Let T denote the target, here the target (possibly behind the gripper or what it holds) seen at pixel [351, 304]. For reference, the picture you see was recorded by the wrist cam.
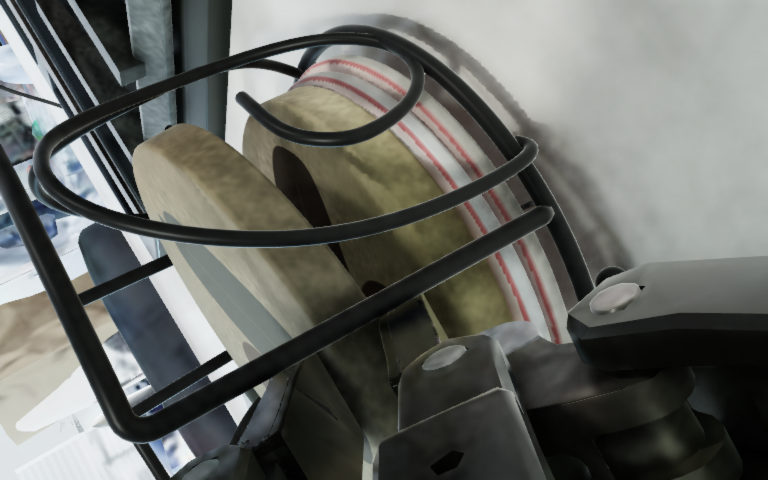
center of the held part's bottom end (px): (299, 323)
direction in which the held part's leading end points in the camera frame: [0.76, -0.53, 0.37]
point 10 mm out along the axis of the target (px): (315, 326)
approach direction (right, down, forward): [0.80, -0.45, 0.39]
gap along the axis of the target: 13.8 mm
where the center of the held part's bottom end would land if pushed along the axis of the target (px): (350, 293)
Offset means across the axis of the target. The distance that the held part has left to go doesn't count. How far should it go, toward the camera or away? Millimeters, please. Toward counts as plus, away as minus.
-3.4 mm
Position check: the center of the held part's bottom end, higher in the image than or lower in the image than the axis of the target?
higher
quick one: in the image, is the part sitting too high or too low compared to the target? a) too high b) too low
a
